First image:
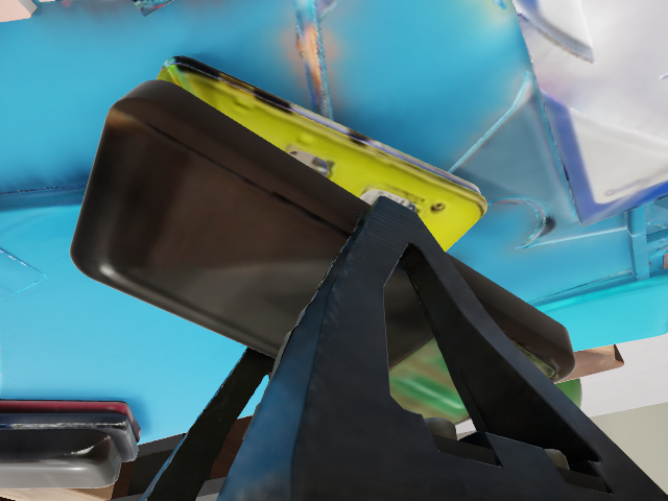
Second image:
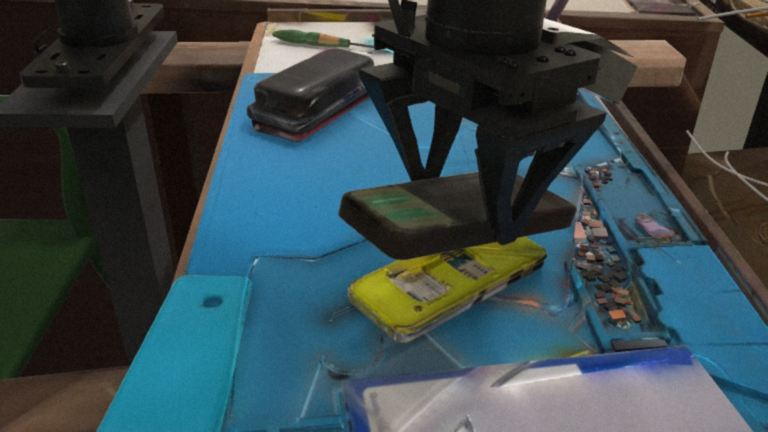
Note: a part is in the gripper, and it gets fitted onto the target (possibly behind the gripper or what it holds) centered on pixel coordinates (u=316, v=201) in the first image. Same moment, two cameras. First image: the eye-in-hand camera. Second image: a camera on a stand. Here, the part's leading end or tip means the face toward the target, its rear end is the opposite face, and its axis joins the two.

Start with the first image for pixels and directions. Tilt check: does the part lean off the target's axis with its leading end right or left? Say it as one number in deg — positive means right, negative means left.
11.6
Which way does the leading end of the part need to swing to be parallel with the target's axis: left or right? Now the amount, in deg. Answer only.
left, 11.6°
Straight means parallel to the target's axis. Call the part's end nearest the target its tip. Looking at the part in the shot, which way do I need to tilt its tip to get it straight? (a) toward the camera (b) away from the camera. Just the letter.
a
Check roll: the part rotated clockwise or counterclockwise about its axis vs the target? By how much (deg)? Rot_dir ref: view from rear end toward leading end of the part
clockwise, 4.3°
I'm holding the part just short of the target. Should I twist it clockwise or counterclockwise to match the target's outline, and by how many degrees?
Counterclockwise, 4.3 degrees.
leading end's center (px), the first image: (329, 284)
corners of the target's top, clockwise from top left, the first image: (161, 61), (497, 203), (410, 286), (122, 198)
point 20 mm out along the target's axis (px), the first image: (318, 243)
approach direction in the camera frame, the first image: [-0.06, -0.75, 0.66]
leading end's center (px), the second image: (455, 218)
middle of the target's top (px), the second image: (452, 267)
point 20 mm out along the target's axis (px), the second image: (454, 240)
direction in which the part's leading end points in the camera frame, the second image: [-0.16, 0.90, 0.40]
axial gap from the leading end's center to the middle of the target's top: 3.71 cm
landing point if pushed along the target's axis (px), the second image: (451, 269)
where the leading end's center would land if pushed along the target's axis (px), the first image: (324, 200)
